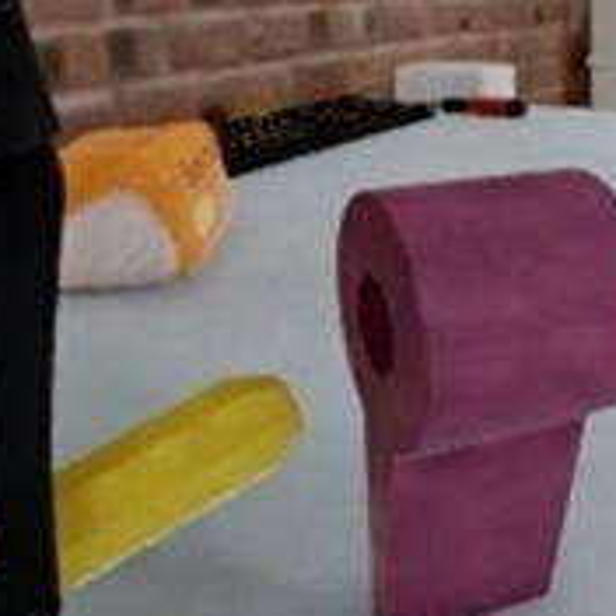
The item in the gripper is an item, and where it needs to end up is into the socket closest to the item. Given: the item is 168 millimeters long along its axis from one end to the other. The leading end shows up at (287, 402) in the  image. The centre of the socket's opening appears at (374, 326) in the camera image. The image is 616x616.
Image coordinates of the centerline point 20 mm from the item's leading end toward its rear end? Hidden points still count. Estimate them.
(194, 456)
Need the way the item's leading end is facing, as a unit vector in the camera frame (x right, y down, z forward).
[0.79, -0.43, 0.44]
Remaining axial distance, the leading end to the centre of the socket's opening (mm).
17.7 mm
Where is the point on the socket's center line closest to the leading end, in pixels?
(281, 341)
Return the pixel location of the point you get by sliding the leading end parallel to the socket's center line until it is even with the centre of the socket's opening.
(378, 385)
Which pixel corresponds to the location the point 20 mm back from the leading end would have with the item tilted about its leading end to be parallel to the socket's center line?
(180, 421)
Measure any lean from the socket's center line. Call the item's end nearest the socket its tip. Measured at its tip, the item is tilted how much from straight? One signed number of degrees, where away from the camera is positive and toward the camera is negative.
+8°
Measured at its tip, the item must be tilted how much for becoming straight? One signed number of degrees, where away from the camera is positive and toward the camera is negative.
-8°
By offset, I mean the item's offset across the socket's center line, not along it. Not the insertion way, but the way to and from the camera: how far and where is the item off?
4.7 mm too far from the camera
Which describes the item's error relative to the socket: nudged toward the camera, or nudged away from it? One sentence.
It's nudged away from the camera.
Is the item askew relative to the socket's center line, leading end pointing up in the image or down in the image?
Up
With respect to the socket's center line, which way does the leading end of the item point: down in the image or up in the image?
Up
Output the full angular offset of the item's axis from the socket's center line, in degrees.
21
